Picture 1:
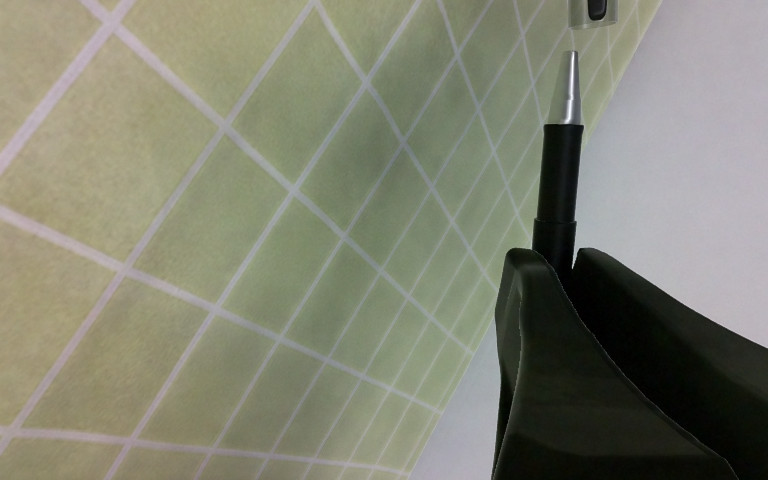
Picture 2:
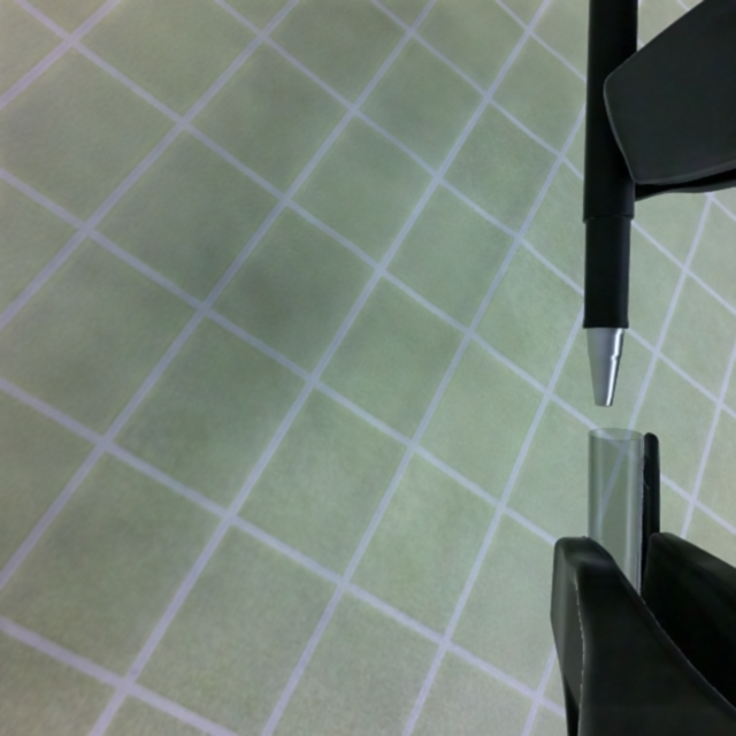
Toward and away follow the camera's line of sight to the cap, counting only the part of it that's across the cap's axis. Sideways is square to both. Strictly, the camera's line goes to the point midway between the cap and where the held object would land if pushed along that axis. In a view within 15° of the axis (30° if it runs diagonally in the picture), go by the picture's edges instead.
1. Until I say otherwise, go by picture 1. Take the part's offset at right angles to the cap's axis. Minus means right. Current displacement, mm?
4 mm
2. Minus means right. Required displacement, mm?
-4 mm
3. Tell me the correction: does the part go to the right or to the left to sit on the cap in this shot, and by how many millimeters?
To the right, 4 millimeters
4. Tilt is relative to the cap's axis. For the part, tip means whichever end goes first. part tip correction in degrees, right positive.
-5
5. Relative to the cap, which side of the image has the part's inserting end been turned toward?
Right
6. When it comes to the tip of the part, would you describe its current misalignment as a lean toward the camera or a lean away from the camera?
Away
